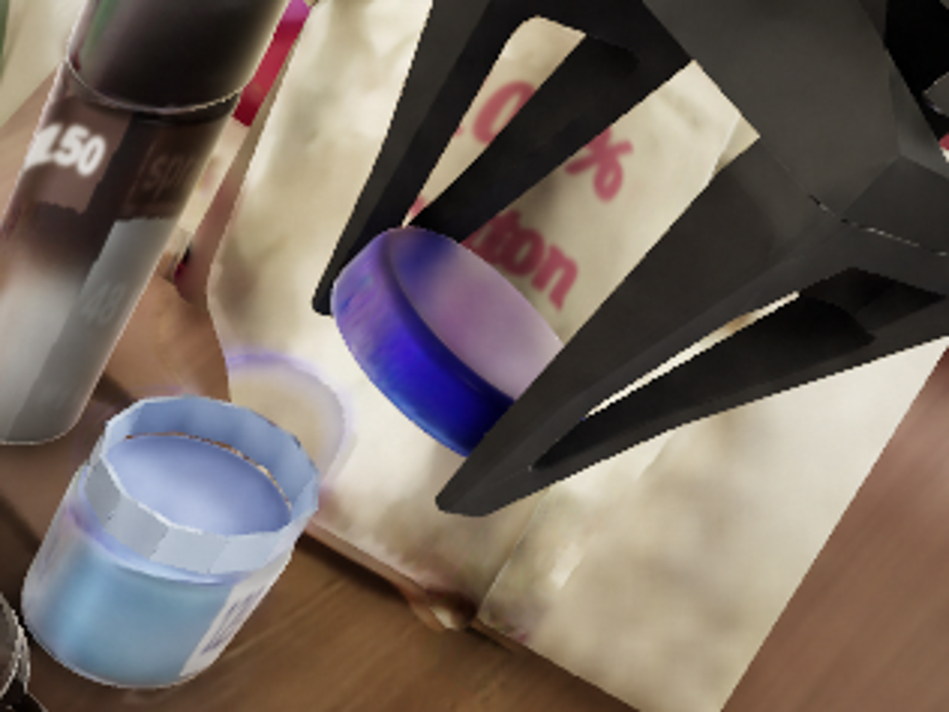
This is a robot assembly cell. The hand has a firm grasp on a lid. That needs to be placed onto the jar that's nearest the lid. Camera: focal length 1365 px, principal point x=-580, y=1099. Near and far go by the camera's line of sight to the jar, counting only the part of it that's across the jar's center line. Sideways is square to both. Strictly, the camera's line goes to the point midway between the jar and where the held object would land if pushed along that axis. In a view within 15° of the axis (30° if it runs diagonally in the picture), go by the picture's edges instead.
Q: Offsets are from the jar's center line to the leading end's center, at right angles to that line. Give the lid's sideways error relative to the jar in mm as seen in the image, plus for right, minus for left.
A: +30.1 mm
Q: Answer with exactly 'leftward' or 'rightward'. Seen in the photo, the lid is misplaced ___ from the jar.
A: rightward
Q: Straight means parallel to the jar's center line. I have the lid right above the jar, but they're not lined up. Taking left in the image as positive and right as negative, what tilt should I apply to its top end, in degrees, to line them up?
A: 16°
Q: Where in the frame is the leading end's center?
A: x=429, y=375
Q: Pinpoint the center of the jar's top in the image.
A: x=210, y=464
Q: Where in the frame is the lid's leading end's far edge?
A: x=448, y=328
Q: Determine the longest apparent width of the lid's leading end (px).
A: 264
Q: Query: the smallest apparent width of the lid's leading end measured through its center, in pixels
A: 98
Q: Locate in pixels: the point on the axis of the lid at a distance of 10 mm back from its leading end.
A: x=474, y=334
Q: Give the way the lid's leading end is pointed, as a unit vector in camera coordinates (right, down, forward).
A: [-0.33, 0.41, 0.85]
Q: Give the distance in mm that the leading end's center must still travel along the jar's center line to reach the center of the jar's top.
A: 34.8 mm
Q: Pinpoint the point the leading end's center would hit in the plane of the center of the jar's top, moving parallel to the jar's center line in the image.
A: x=334, y=507
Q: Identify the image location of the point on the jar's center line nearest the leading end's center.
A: x=291, y=330
